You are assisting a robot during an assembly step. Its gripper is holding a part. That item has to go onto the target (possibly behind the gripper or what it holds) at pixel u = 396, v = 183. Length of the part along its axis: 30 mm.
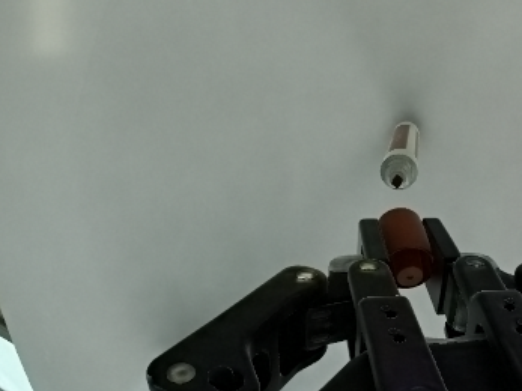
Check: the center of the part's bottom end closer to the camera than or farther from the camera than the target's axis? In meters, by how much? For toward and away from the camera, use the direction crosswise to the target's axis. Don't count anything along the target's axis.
Farther, 0.0103 m

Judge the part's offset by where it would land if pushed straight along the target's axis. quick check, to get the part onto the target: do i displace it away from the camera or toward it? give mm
toward the camera, 10.3 mm

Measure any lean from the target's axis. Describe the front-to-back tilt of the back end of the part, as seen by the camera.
Leaning away from the camera

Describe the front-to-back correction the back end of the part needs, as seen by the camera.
Leaning toward the camera

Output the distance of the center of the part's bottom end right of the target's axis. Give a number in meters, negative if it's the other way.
+0.0039

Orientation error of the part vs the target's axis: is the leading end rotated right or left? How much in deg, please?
Left, 13°
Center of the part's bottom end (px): x=398, y=226
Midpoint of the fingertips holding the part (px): x=398, y=240
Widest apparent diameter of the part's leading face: 46 px
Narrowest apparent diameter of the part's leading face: 37 px
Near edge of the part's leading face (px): x=403, y=207
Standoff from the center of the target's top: 0.0216 m
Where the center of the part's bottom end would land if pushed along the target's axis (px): x=401, y=207
